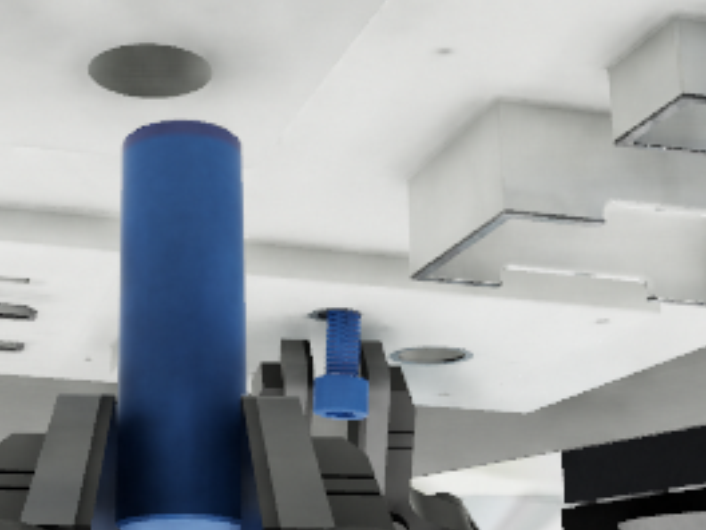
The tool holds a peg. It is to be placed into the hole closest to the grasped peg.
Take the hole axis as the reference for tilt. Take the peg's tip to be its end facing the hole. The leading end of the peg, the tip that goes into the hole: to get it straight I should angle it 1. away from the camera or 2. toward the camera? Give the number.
2
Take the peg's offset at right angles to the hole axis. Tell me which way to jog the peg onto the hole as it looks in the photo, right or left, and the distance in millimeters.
Left, 4.5 millimeters
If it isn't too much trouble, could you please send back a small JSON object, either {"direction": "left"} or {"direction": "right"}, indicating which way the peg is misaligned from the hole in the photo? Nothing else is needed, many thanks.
{"direction": "right"}
